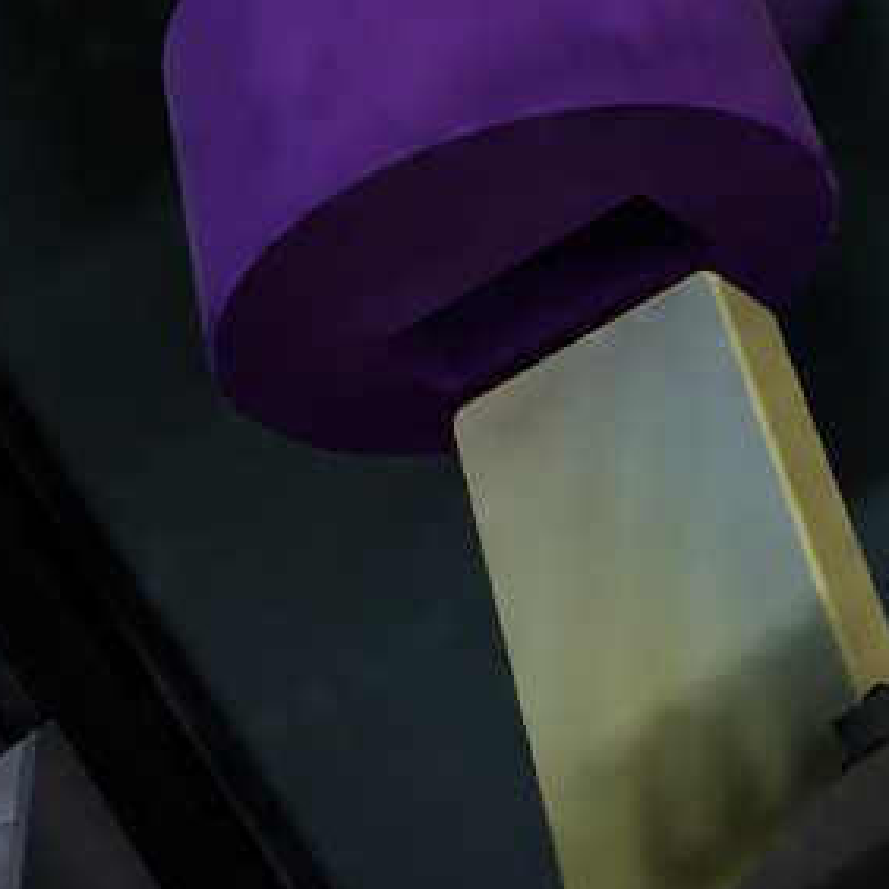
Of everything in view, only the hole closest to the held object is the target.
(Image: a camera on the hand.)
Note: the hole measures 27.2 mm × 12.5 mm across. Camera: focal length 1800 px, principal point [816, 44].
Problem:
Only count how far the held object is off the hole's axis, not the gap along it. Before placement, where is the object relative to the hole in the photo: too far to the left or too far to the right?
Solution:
It's too far to the right.

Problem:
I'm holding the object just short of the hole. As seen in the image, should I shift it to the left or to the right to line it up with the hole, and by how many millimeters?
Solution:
To the left, 4.2 mm

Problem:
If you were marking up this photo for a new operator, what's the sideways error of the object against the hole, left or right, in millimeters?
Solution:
Right, 4.2 mm

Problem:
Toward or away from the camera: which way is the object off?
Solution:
Away from the camera
